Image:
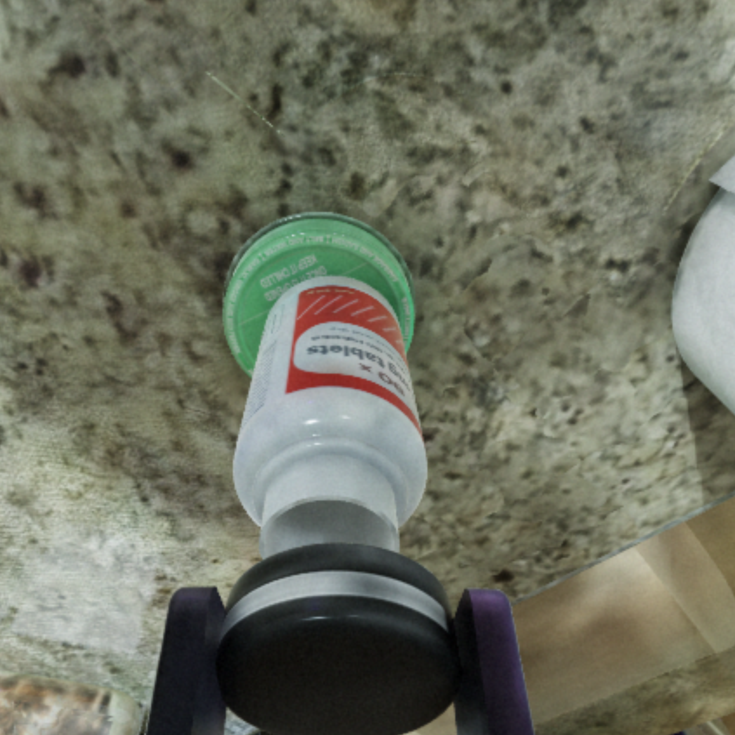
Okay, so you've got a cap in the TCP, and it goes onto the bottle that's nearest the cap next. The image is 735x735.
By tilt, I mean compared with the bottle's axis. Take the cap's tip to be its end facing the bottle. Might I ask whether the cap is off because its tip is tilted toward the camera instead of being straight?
Yes
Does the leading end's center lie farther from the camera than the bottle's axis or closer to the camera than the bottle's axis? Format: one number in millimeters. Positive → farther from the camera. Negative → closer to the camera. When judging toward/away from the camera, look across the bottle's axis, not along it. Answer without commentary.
-10
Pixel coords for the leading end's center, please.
(338, 614)
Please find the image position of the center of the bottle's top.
(329, 547)
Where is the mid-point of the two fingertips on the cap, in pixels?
(339, 605)
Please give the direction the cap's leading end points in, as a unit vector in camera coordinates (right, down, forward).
[0.00, -0.61, 0.79]
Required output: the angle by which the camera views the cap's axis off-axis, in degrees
56°
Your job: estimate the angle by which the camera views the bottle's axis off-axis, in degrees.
48°
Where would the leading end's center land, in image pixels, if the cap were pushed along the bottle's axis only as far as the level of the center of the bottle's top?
(338, 516)
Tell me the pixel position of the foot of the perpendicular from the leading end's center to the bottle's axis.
(328, 646)
